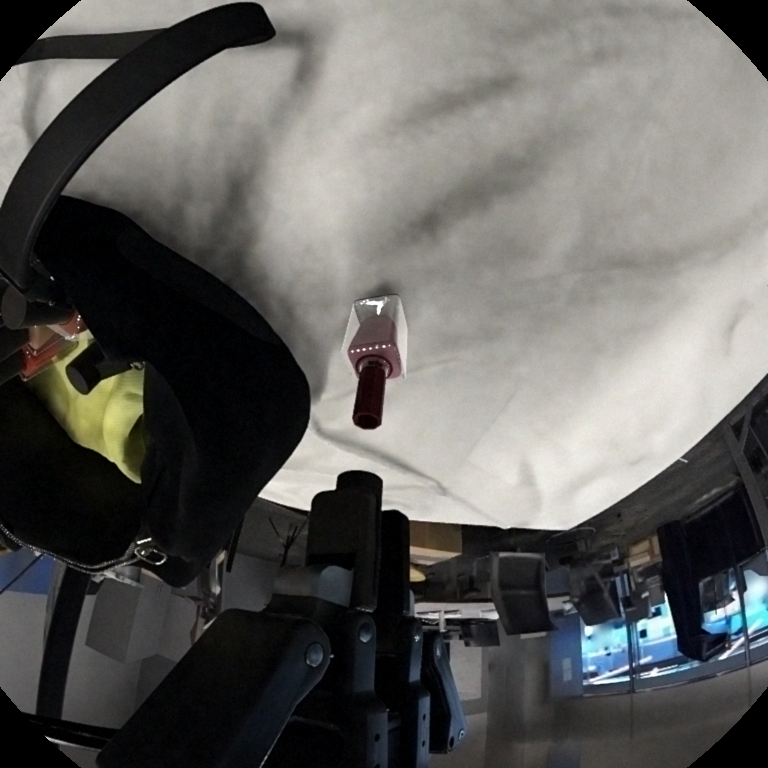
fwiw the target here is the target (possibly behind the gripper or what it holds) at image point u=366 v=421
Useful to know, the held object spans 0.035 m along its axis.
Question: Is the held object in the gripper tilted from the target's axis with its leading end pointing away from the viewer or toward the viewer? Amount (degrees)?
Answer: toward, 0.5°

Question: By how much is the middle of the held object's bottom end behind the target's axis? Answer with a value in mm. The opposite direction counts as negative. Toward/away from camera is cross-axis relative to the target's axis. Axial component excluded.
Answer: -3

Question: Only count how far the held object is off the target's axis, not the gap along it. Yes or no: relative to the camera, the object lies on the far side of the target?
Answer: No

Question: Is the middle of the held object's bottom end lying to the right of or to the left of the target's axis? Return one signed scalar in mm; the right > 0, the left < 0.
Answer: 0
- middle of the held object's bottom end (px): (359, 480)
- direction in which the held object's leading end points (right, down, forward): [0.04, -0.74, 0.67]
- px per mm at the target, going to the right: 2.4
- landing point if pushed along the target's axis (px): (368, 417)
